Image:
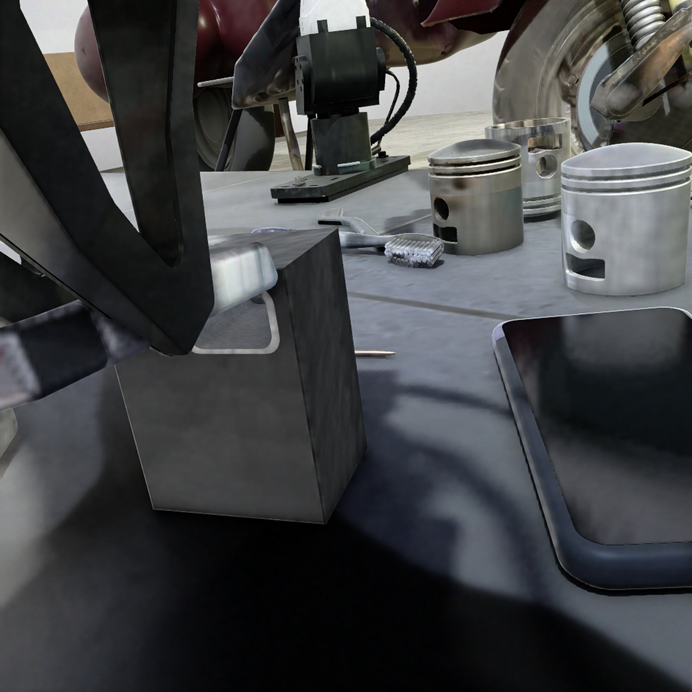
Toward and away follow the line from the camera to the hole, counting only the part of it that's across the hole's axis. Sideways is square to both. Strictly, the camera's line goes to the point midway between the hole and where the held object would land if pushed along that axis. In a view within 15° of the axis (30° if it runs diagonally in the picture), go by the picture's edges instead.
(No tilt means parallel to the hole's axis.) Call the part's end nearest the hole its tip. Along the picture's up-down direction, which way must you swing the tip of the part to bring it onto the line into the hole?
Upward

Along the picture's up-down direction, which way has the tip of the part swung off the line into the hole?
Downward

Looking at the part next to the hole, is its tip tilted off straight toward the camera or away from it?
Its tip is tilted off away from the camera.

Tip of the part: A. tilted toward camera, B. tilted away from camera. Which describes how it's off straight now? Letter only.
B

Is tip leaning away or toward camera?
away

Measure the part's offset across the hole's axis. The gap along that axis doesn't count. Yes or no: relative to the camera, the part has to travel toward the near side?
No

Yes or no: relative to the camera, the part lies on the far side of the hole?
No

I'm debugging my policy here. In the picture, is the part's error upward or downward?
Upward

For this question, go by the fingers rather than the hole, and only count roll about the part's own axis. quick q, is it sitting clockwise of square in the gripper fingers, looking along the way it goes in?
no

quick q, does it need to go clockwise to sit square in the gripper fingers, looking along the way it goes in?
yes

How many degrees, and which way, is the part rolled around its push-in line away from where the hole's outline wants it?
15° counterclockwise.

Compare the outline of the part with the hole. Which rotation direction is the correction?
Clockwise

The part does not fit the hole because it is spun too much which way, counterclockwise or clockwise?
counterclockwise
